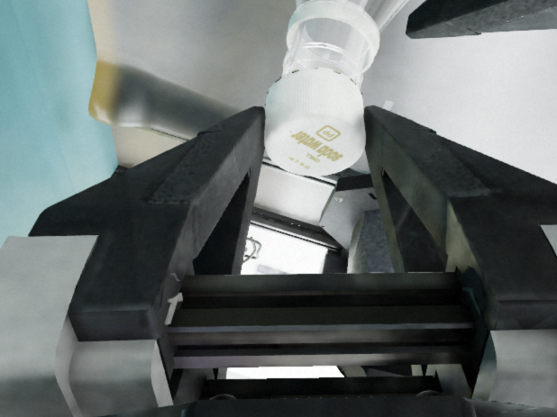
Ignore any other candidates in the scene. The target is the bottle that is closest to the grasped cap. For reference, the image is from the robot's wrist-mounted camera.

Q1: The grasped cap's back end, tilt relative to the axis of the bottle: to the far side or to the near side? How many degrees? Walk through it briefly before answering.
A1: Leading end at (314, 102)
10 mm back along its center line: (314, 126)
If it were straight, that would be at (306, 127)
The difference has a component of 2.6 px to the near side
At about 1.86 px/mm, that's 2.6 / 1.86 = 1.4 mm
Its back end leans asin(1.4 / 10) = 8° that way, so its leading end points to the far side
Answer: near side, 8°
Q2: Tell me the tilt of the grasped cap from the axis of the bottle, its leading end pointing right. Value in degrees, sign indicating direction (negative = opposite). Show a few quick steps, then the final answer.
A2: Leading end at (314, 102)
10 mm back along its center line: (314, 126)
If it were straight, that would be at (306, 127)
The difference has a component of 7.3 px right
At about 3.32 px/mm, that's 7.3 / 3.32 = 2.2 mm
Its back end leans asin(2.2 / 10) = 13° that way, so its leading end points left
Answer: -13
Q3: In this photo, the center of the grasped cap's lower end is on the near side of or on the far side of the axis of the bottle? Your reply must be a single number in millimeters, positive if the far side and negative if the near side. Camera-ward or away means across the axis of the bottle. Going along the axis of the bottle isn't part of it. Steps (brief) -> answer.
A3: Leading end at (314, 102), bottle at (319, 83)
Gap along the axis ≈ 6.3 mm
Pushed straight on, it lands at (319, 86)
Its miss has a component of 3.2 px to the far side
Scale that way ≈ 1.94 px/mm
Offset = 3.2 / 1.94 = 1.6 mm
Answer: 1.6
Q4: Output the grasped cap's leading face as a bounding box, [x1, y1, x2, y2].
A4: [265, 66, 363, 133]
